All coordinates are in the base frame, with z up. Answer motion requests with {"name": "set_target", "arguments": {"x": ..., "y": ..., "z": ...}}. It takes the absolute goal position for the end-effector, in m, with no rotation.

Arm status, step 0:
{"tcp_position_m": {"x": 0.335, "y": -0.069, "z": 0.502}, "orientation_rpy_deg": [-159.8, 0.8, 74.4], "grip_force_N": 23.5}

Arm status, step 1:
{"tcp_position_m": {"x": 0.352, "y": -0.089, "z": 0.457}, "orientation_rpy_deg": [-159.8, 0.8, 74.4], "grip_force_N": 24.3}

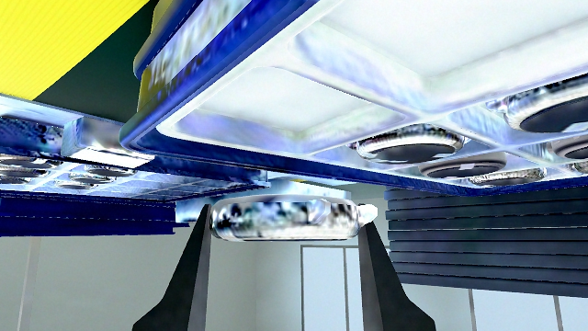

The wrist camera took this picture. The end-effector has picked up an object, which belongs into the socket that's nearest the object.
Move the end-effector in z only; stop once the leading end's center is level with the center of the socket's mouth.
{"name": "set_target", "arguments": {"x": 0.352, "y": -0.089, "z": 0.432}}
